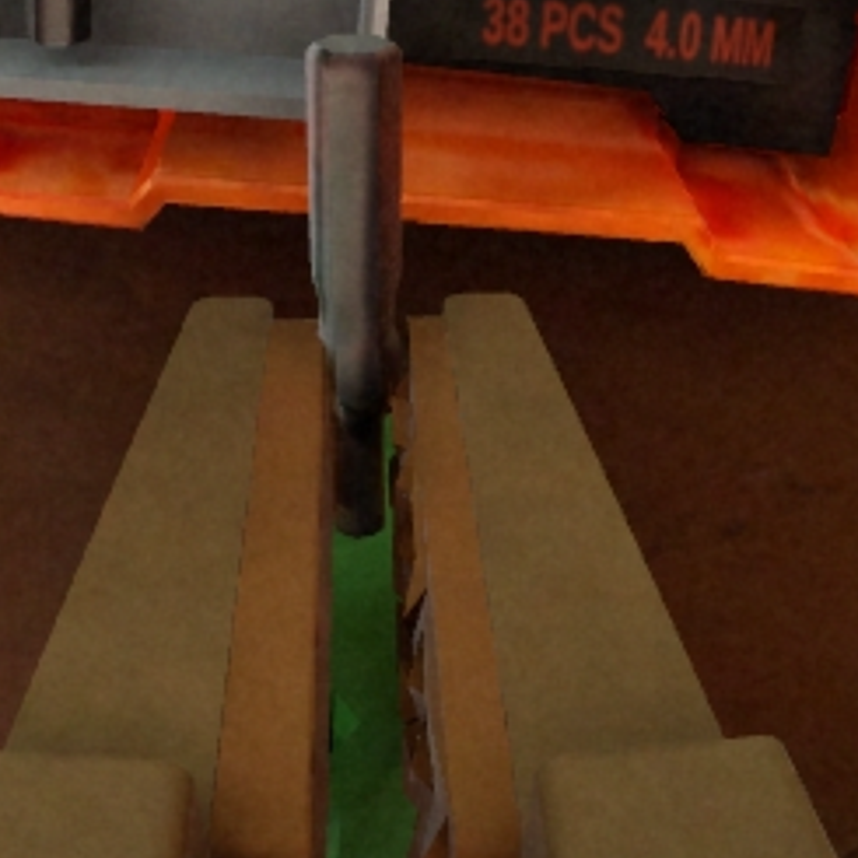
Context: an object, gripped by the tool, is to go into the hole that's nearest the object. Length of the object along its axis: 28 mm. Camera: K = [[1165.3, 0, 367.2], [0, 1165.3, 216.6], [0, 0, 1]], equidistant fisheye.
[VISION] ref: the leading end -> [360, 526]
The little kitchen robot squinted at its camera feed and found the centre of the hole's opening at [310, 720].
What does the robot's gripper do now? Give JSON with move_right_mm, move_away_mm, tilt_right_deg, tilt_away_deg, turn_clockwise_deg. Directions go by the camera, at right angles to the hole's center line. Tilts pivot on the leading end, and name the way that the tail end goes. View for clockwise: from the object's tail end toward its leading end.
{"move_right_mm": -2.2, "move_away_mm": -3.8, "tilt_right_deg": 4, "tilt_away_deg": 0, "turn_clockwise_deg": 0}
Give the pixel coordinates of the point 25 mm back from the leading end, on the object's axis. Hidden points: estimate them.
[354, 103]
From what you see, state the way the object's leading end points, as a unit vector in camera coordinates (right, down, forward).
[0.01, 0.92, 0.39]
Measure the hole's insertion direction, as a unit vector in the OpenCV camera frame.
[-0.06, 0.92, 0.40]
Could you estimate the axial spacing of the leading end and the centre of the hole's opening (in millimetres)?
12.7 mm
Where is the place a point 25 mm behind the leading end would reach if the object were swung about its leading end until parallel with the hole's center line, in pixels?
[389, 105]
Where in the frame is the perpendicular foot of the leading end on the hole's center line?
[317, 567]
